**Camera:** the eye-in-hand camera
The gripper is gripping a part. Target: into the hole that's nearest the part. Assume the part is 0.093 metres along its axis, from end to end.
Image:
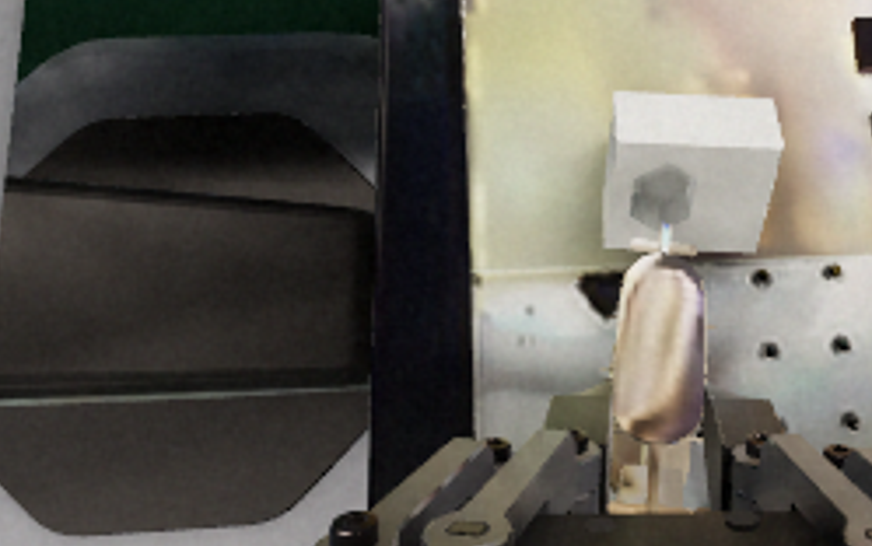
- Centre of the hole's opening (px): (663, 198)
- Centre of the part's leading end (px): (662, 240)
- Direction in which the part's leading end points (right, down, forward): [0.04, -0.68, 0.73]
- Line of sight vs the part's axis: 48°
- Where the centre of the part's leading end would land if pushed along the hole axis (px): (657, 189)
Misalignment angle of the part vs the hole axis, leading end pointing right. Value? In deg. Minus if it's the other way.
6
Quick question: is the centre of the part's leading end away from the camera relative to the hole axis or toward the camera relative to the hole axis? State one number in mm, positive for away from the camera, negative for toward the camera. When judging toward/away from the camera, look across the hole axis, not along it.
-3.9
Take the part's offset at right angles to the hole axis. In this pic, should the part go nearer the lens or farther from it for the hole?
Farther
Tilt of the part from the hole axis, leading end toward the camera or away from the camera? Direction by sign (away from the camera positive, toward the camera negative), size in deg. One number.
0
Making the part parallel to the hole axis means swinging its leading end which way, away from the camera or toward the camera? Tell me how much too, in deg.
0°
